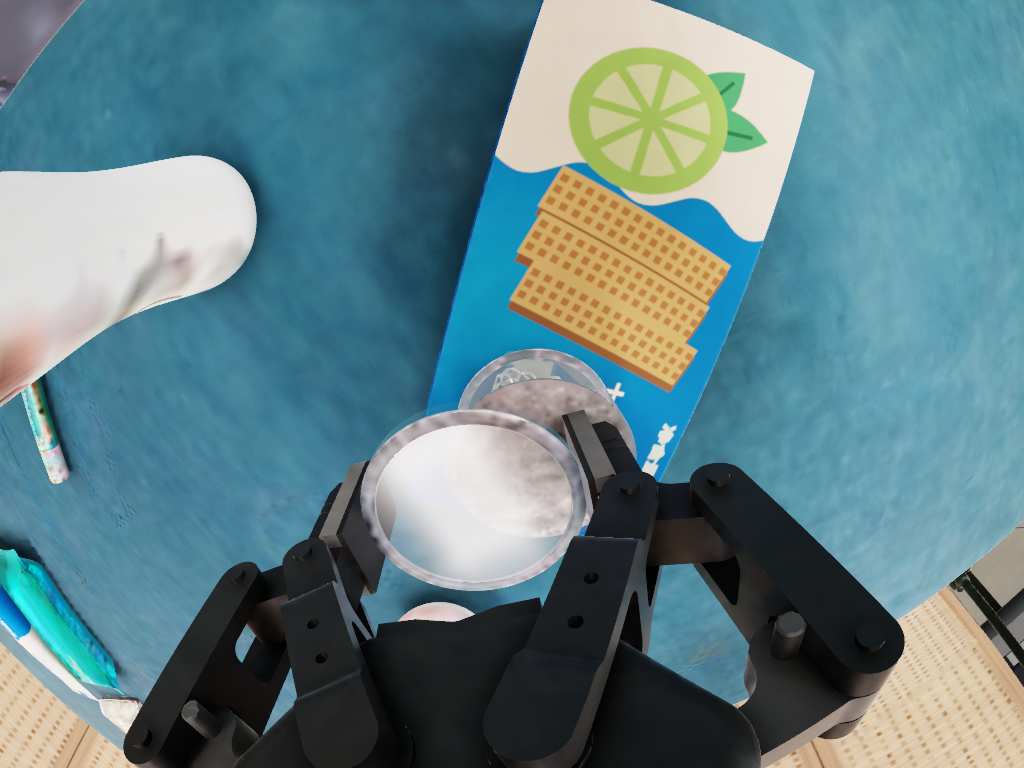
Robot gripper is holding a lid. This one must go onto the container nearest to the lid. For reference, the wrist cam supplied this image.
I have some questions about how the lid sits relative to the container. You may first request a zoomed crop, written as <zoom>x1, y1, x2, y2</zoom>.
<zoom>160, 168, 760, 768</zoom>
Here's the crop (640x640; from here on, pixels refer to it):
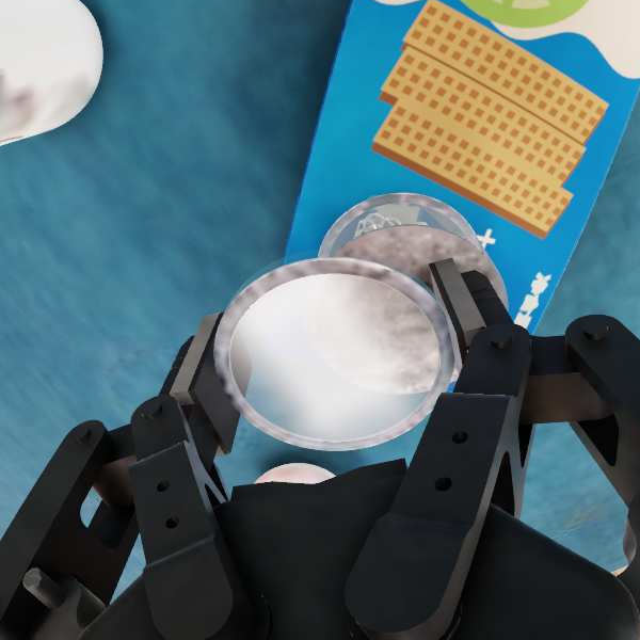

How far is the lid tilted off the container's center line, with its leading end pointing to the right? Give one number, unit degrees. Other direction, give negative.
-3.0

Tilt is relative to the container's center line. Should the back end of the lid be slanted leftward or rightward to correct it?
It should be slanted leftward.

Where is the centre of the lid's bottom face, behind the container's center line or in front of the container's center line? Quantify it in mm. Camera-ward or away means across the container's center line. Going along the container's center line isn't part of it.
Behind, 0.5 mm
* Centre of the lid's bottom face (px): [334, 354]
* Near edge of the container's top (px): [407, 222]
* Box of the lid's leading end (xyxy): [219, 248, 450, 435]
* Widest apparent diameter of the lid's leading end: 231 px
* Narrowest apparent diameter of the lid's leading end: 187 px
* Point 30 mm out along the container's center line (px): [415, 387]
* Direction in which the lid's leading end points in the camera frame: [-0.07, -0.38, 0.92]
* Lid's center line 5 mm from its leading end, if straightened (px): [333, 366]
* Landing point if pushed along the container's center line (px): [337, 321]
